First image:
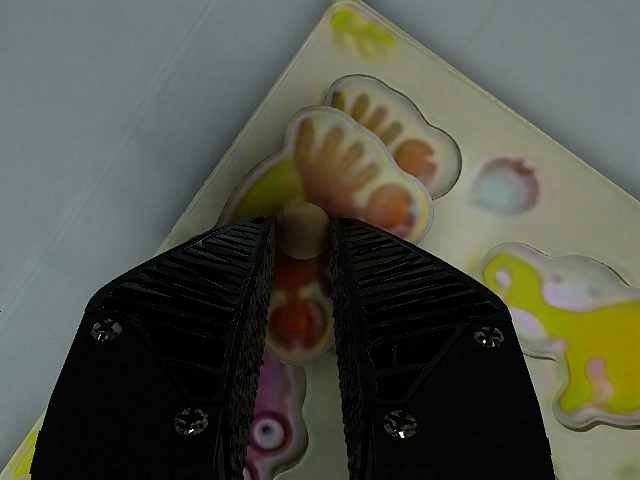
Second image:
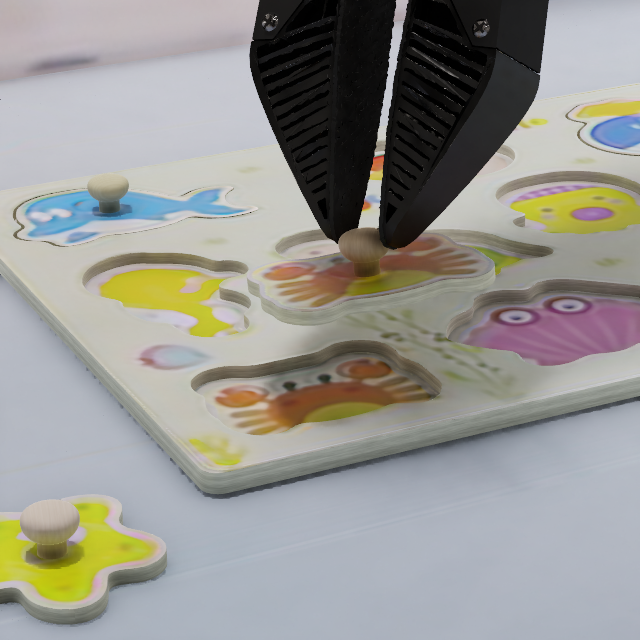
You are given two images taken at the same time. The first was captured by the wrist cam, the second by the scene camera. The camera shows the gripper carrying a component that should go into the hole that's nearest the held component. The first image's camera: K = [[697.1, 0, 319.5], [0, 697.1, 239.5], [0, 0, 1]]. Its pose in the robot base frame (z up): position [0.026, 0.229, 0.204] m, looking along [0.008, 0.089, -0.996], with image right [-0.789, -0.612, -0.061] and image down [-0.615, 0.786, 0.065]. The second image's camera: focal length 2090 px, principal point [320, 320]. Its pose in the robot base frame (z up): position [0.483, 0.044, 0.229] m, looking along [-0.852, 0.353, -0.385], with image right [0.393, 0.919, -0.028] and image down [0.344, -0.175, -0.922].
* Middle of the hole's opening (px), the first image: [351, 191]
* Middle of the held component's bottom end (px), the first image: [307, 236]
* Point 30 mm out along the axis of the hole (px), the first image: [349, 190]
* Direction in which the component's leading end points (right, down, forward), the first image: [-0.03, -0.08, 1.00]
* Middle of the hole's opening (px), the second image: [314, 384]
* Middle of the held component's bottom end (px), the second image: [368, 283]
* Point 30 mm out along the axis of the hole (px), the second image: [310, 276]
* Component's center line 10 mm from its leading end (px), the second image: [365, 246]
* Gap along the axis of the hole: 25.7 mm
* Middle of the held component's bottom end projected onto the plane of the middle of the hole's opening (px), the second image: [370, 375]
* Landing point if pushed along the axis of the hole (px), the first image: [314, 231]
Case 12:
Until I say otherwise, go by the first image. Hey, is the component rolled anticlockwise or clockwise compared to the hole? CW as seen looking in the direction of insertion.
Clockwise
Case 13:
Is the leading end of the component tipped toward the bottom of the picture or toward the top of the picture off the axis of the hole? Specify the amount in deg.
Up, 1 degree
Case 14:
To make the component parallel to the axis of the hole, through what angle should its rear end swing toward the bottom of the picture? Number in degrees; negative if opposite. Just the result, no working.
-1
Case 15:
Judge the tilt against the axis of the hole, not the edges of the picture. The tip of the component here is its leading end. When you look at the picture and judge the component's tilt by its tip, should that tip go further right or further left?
The tip should go further right.
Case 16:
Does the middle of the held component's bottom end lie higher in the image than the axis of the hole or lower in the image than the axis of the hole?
Lower
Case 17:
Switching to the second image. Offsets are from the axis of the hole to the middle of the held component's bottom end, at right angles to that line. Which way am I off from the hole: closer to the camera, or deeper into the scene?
Deeper into the scene.
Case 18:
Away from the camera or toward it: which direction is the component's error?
Away from the camera.
